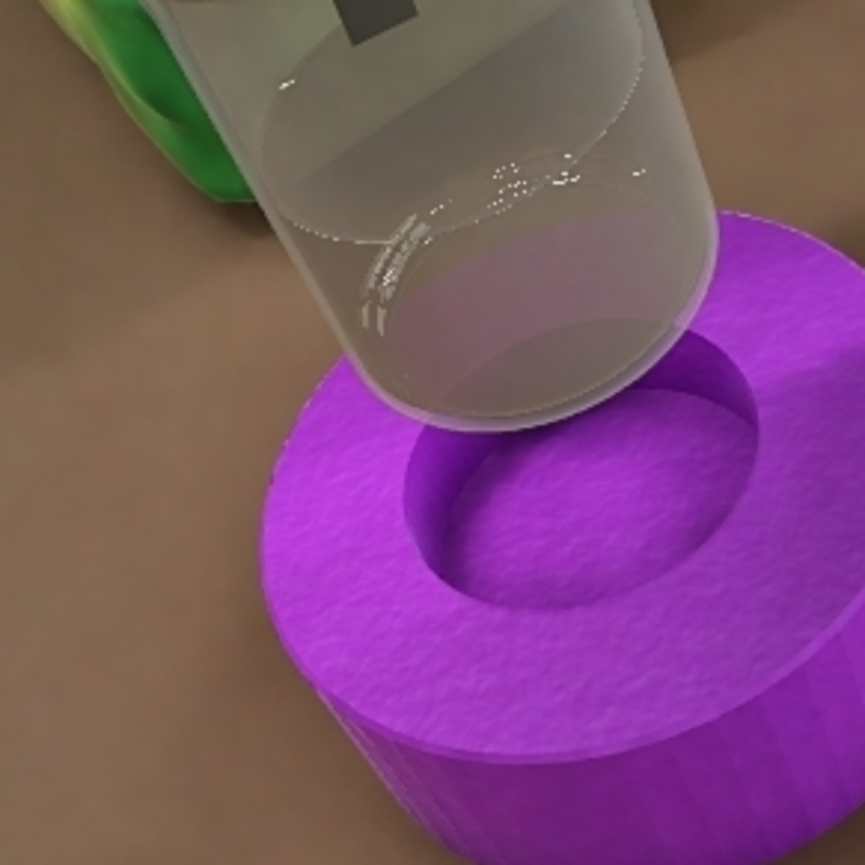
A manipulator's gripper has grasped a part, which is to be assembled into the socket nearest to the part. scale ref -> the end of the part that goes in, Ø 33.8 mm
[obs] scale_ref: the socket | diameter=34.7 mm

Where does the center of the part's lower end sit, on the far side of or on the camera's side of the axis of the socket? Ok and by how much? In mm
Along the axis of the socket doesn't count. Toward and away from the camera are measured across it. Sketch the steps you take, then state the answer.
Leading end at (536, 300), socket at (574, 457)
Gap along the axis ≈ 17.7 mm
Pushed straight in, it lands at (592, 426)
Its miss has a component of 20.7 px away from the camera
Scale that way ≈ 7.76 px/mm
Offset = 20.7 / 7.76 = 2.7 mm
Answer: far side, 2.7 mm

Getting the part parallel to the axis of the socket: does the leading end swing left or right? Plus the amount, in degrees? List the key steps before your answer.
Leading end at (536, 300)
30 mm back along its center line: (417, 31)
If it were straight, that would be at (419, 32)
The difference has a component of 0.8 px left
At about 13.35 px/mm, that's 0.8 / 13.35 = 0.1 mm
Its upper end leans asin(0.1 / 30) = 0° that way
Answer: 0°

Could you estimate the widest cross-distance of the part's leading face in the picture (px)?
368 px

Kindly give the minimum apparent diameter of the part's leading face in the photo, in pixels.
246 px

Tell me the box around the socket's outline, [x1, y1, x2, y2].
[402, 318, 757, 610]

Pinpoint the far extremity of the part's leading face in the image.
(488, 195)

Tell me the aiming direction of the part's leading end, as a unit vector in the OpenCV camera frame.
[0.37, 0.56, 0.74]

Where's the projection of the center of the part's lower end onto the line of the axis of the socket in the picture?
(517, 332)
